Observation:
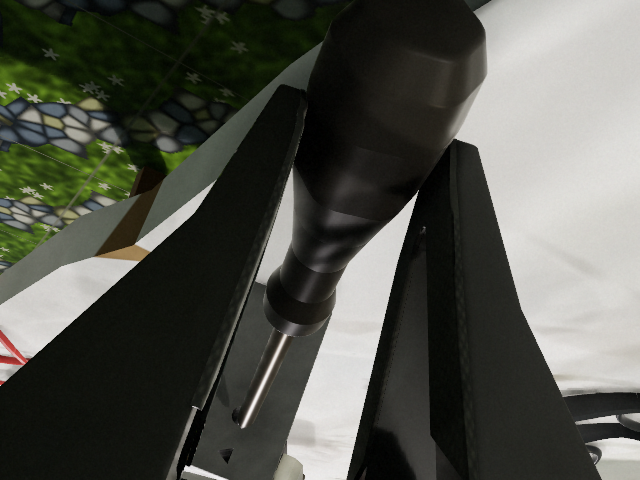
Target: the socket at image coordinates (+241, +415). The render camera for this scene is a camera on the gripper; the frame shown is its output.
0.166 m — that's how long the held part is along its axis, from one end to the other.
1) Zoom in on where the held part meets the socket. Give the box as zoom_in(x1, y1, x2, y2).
zoom_in(200, 380, 300, 480)
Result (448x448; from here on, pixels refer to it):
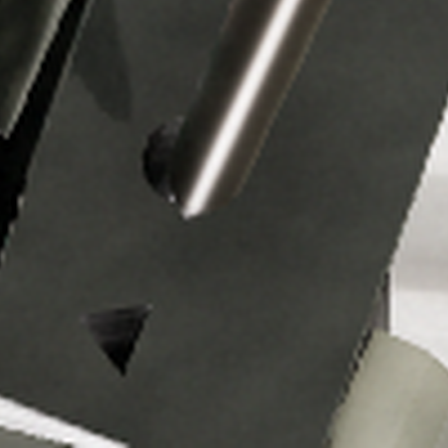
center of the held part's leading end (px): x=191, y=203
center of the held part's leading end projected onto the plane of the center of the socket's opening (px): x=179, y=226
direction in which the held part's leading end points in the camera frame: [-0.24, 0.56, 0.79]

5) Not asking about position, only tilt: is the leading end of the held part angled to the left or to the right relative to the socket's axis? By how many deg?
left, 2°
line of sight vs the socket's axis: 13°

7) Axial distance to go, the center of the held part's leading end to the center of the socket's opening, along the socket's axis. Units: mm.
Unclear from nearly end-on: roughly 0 to 13 mm. A look from the side would help.
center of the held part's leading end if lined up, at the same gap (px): x=197, y=135

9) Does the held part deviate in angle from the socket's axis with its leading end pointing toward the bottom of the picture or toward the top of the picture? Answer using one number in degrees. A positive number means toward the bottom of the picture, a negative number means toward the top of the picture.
9

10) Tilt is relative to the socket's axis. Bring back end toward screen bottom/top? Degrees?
Toward screen bottom, 9°
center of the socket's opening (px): x=185, y=160
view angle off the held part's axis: 21°
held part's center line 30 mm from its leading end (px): x=260, y=45

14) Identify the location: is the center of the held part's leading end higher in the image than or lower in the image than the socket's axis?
lower

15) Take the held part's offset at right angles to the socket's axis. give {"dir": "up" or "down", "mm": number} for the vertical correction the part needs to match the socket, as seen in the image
{"dir": "up", "mm": 4.9}

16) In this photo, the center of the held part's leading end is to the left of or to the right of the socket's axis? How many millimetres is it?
left, 0.2 mm
